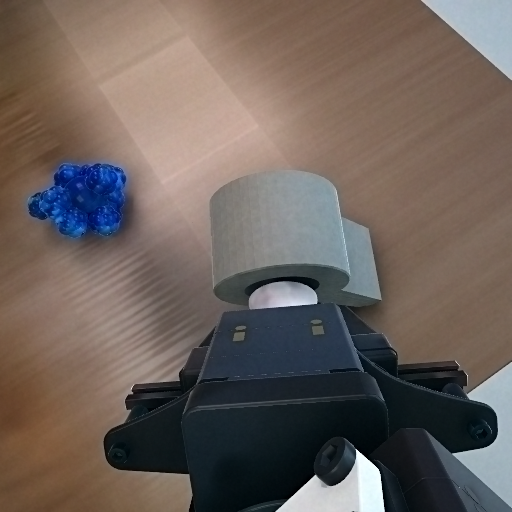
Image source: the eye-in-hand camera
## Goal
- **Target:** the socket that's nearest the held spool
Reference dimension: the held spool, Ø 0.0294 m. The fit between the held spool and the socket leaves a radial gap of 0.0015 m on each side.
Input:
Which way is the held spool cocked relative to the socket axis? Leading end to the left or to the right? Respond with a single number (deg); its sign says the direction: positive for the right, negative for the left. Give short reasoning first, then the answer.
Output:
Leading end at [282, 300]
10 mm back along its center line: [284, 320]
If it were straight, that would be at [285, 323]
The difference has a component of 0.5 px to the left
At about 2.39 px/mm, that's 0.5 / 2.39 = 0.2 mm
Its rear end leans asin(0.2 / 10) = 1° that way, so its leading end points to the right
Answer: 1
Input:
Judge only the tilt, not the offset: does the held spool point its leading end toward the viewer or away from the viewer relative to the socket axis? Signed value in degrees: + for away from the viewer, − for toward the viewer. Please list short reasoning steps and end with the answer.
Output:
If it were straight, the held spool would be seen about 75° from end-on
It's seen about 58° from end-on
Its rear end leans 75 - 58 = 17° toward the viewer, so its leading end points away from the viewer
Answer: 17
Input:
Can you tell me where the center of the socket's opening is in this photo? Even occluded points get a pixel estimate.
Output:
[281, 288]
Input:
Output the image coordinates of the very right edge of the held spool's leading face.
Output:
[317, 297]
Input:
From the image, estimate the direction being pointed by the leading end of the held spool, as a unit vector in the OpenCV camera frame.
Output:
[-0.03, -0.79, 0.62]
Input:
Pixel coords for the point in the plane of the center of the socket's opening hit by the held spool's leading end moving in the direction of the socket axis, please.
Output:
[281, 290]
